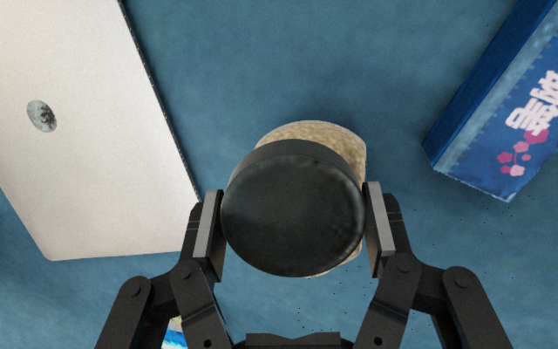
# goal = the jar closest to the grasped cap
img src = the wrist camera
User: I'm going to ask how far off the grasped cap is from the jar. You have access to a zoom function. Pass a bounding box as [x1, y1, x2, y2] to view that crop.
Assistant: [140, 20, 440, 320]
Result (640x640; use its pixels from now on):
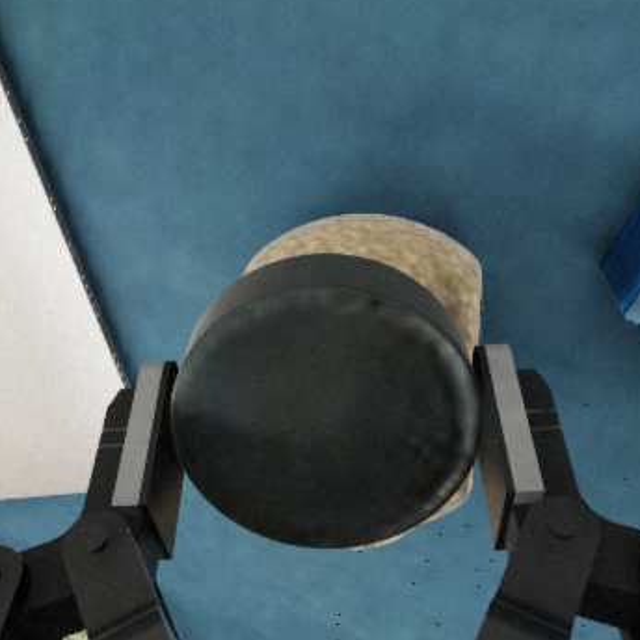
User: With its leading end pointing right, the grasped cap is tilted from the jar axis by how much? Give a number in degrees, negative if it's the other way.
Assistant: -11
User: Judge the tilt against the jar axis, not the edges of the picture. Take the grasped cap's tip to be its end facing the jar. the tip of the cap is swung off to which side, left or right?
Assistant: left
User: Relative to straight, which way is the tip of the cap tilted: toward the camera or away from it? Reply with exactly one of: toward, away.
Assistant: away
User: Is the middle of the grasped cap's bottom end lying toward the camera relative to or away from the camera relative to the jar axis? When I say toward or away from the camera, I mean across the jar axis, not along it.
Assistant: toward
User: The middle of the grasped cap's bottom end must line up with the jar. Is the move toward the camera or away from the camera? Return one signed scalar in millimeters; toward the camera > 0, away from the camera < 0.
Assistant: -28.0
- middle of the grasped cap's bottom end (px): (325, 385)
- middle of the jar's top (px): (331, 468)
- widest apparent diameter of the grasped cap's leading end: 285 px
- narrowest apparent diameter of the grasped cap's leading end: 244 px
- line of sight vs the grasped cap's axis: 31°
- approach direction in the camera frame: [0.24, -0.44, 0.86]
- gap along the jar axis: 7.5 mm
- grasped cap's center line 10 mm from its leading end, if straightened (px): (316, 409)
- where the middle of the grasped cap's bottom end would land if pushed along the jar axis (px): (332, 369)
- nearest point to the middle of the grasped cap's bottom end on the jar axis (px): (325, 486)
